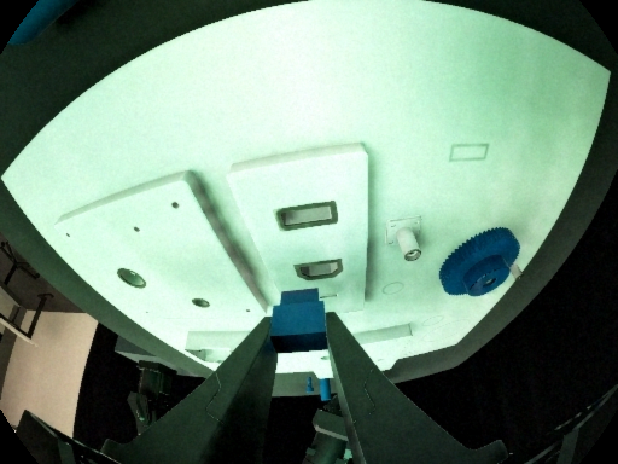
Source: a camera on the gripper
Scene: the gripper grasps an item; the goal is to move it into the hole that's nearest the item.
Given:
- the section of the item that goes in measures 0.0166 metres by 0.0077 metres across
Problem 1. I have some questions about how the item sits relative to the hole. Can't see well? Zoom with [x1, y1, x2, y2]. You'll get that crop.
[190, 190, 360, 360]
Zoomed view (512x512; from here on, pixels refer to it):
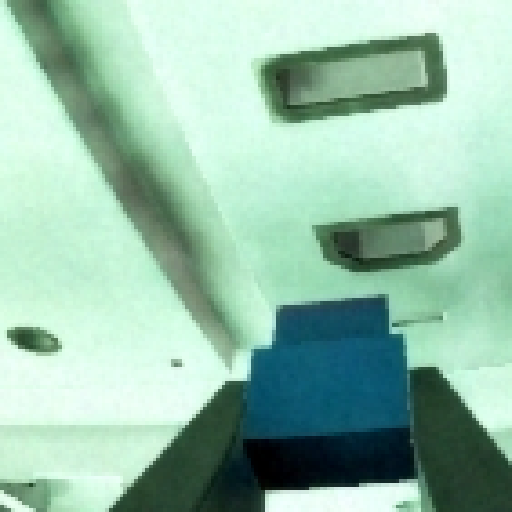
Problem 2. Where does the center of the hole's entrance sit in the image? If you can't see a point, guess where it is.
[389, 243]
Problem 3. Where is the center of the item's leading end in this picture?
[335, 319]
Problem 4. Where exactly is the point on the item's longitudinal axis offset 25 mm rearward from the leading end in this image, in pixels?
[332, 451]
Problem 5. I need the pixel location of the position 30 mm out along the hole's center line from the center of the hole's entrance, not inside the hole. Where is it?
[404, 409]
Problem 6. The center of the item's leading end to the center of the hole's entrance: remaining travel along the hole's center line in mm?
16 mm
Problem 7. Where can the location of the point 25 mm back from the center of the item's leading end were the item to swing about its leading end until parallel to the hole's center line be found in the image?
[341, 476]
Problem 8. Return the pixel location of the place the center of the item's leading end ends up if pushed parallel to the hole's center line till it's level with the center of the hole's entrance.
[333, 234]
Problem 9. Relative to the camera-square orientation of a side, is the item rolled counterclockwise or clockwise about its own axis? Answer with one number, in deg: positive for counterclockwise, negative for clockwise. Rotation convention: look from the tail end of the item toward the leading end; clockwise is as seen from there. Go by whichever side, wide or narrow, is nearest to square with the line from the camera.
10.7
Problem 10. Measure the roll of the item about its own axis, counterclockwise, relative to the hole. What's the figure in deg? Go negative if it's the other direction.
1.0
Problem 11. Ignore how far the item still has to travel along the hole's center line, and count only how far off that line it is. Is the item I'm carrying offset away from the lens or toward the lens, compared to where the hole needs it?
It's offset toward the lens.
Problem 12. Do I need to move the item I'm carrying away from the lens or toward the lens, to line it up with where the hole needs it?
I need to move it away from the lens.
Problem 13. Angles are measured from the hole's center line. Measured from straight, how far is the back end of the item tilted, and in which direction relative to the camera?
17.1°, toward the camera
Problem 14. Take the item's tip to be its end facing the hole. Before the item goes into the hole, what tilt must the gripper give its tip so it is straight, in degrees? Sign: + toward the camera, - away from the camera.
+17.1°
